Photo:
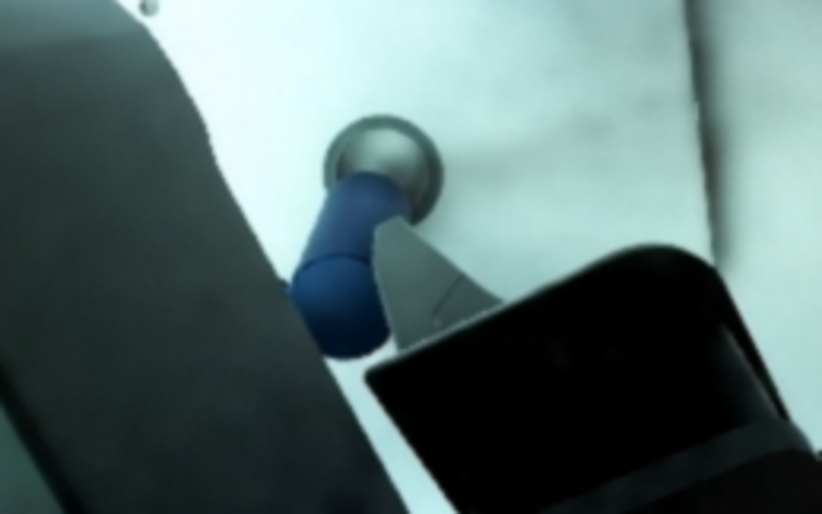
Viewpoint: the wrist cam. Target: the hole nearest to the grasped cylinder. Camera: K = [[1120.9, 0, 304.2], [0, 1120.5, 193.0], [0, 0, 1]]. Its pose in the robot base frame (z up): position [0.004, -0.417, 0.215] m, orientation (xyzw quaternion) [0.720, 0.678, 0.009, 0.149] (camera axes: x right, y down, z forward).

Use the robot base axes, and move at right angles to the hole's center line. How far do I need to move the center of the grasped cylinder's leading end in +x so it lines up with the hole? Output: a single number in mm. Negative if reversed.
-6.4

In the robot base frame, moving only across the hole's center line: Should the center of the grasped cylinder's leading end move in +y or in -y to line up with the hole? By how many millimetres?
+y, 3.0 mm

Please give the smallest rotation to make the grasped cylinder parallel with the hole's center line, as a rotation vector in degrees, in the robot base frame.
[4, -2, 0]

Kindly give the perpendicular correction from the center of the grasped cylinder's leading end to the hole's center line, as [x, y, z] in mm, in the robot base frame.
[-6.4, 3.0, 0.0]

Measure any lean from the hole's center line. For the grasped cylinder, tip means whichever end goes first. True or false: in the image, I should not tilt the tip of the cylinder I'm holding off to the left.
True

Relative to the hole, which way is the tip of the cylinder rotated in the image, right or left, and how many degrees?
Left, 4 degrees

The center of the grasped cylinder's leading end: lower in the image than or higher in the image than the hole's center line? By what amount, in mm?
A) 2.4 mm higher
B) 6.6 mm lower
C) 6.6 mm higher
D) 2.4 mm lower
B

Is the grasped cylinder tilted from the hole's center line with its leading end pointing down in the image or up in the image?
Up
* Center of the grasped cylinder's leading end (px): (366, 213)
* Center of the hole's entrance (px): (382, 175)
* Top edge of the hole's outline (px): (383, 128)
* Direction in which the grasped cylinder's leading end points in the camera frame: [0.12, -0.26, 0.96]

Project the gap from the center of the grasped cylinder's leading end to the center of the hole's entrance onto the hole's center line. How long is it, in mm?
Unclear when looking along the axis: probably 0 to 9 mm. A side view would help.
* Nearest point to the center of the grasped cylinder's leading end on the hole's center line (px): (380, 178)
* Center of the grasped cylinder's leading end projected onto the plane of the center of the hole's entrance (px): (368, 209)
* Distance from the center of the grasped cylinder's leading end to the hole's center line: 7.0 mm
